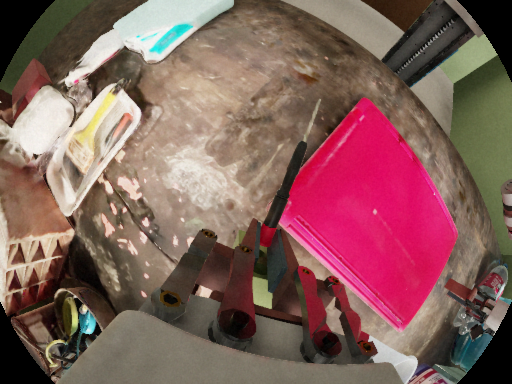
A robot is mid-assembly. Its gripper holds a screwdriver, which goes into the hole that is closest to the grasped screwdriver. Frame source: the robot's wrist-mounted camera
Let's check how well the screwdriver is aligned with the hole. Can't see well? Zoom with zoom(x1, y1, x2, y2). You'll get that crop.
zoom(200, 170, 320, 290)
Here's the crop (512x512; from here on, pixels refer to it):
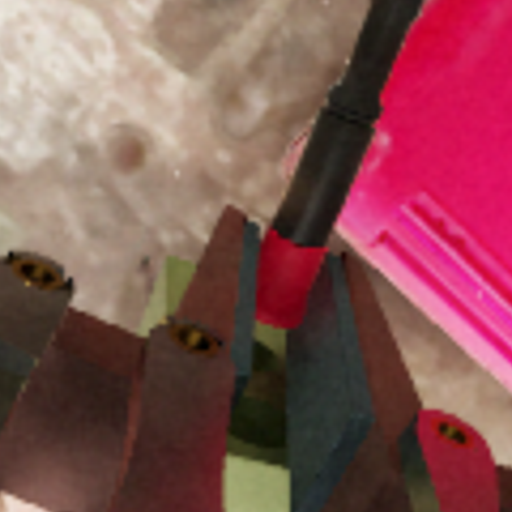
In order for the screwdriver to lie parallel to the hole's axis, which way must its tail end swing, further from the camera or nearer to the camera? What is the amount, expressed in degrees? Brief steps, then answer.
If it were straight, the screwdriver would be seen about 69° from end-on
It's seen about 70° from end-on
Its tail end leans 70 - 69 = 1° further from the camera, so its leading end points nearer to the camera
Final answer: nearer, 1°
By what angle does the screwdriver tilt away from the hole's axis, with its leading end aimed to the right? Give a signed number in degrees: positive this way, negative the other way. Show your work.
Leading end at [265, 310]
50 mm back along its center line: [372, 60]
If it were straight, that would be at [366, 58]
The difference has a component of 6.1 px to the right
At about 5.68 px/mm, that's 6.1 / 5.68 = 1.1 mm
Its tail end leans asin(1.1 / 50) = 1° that way, so its leading end points to the left
Final answer: -1
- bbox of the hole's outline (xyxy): [202, 328, 278, 371]
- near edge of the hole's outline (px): [233, 365]
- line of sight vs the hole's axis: 66°
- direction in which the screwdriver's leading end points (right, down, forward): [-0.37, 0.92, 0.12]
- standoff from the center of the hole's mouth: 10.8 mm
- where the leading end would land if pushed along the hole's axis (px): [245, 358]
